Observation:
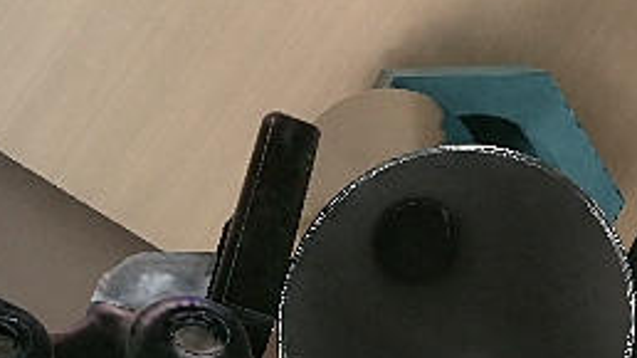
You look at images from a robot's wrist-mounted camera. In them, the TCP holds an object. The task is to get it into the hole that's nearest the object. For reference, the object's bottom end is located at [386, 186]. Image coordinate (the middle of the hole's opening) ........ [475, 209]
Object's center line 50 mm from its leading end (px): [409, 229]
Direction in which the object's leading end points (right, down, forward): [-0.16, -0.05, 0.99]
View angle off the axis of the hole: 14°
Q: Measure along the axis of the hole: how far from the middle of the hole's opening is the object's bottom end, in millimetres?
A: Can't tell exactly from nearly end-on: about 2 to 32 mm. A look from the side would help.
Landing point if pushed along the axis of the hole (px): [383, 180]
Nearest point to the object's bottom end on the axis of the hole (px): [481, 216]
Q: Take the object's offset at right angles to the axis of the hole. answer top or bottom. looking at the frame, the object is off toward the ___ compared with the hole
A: top
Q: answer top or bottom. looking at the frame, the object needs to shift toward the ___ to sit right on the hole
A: bottom
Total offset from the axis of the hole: 23 mm
